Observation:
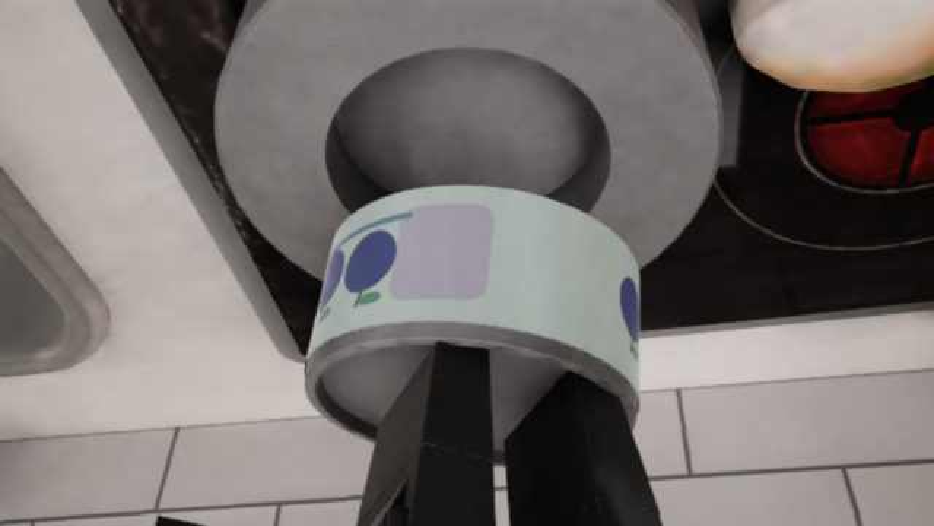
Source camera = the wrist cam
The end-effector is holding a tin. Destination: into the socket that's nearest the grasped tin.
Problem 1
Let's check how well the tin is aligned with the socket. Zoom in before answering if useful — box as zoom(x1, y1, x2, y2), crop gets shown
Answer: zoom(250, 0, 750, 500)
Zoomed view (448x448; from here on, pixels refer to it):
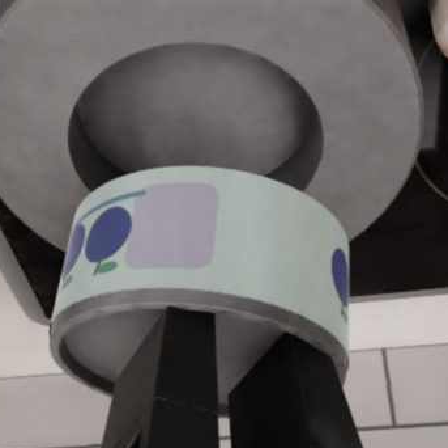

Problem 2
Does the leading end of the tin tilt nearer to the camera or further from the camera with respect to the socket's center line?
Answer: Nearer

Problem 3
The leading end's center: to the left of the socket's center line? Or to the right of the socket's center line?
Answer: Right

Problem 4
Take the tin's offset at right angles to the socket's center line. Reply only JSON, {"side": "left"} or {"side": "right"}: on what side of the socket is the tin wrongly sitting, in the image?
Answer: {"side": "right"}

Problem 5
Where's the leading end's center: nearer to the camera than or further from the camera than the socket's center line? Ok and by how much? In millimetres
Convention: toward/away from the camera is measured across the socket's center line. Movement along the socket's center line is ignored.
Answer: Nearer, 0.6 mm

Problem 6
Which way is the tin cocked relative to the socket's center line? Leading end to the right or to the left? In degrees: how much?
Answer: Right, 5°
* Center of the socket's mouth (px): [195, 150]
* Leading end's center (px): [209, 248]
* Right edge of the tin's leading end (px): [346, 261]
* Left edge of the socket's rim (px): [68, 148]
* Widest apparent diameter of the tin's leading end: 277 px
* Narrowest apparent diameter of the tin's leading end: 140 px
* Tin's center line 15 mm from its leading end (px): [202, 306]
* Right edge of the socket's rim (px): [322, 152]
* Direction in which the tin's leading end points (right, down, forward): [0.11, -0.85, 0.51]
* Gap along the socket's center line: 34.3 mm
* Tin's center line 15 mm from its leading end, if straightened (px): [209, 300]
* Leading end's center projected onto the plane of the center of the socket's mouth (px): [209, 149]
